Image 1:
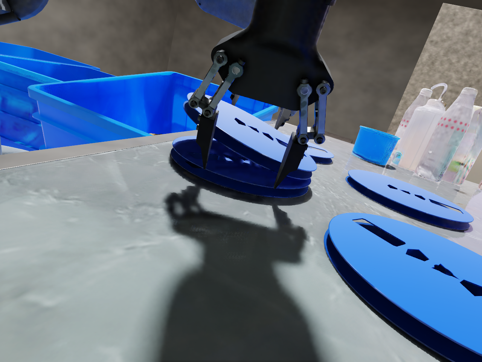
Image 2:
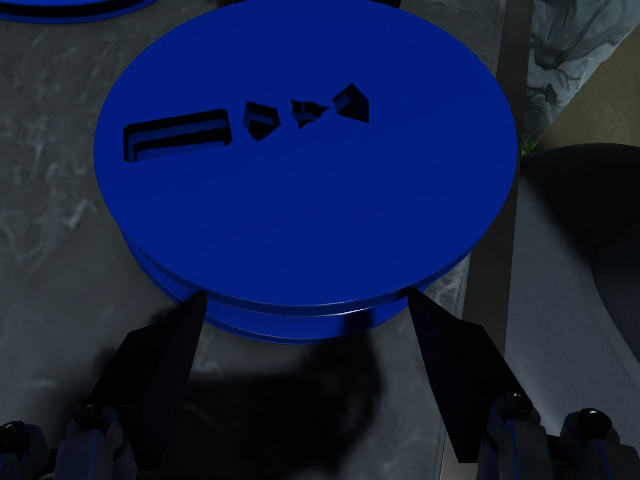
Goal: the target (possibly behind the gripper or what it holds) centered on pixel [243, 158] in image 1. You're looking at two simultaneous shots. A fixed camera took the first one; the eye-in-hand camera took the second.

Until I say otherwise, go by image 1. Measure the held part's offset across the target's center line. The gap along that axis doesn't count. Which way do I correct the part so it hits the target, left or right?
left
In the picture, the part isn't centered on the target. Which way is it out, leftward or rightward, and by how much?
Rightward, 1 mm
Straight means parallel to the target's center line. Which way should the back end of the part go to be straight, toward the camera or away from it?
Away from the camera, by 3°.
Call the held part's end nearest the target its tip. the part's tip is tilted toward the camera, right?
no
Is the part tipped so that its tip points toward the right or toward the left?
Its tip points toward the left.
